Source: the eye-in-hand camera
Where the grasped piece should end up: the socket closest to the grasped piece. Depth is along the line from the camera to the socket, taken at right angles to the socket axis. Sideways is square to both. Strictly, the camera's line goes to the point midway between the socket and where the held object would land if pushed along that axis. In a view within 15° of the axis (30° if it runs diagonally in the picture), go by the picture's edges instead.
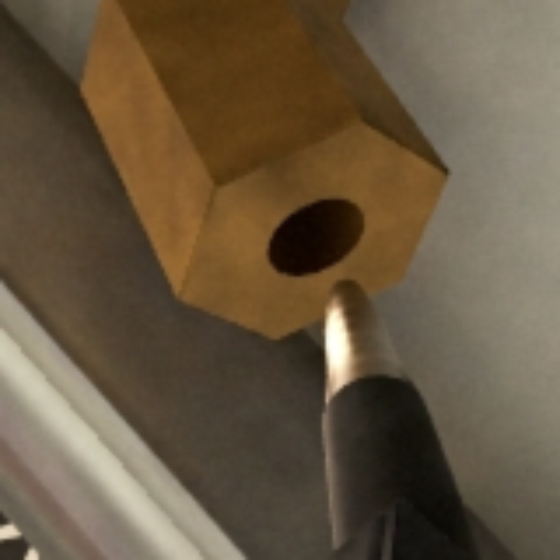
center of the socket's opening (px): [316, 238]
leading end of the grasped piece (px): [345, 291]
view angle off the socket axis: 51.6 degrees
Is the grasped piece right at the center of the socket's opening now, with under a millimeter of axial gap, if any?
no
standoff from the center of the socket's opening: 10.3 mm
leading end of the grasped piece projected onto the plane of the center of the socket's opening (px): [309, 229]
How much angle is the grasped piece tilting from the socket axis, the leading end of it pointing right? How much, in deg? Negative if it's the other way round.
9.0
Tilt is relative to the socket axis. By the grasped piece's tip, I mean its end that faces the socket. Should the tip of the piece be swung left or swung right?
It should be swung left.
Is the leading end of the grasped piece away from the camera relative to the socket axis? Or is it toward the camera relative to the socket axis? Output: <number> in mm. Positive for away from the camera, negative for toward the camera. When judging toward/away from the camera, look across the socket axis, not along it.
-2.1
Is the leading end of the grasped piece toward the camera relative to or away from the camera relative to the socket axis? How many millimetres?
2.1 mm toward
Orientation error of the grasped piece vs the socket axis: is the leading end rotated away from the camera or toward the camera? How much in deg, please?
23.5 degrees away
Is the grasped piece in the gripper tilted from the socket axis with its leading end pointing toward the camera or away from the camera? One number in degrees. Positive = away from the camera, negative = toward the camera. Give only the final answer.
23.5
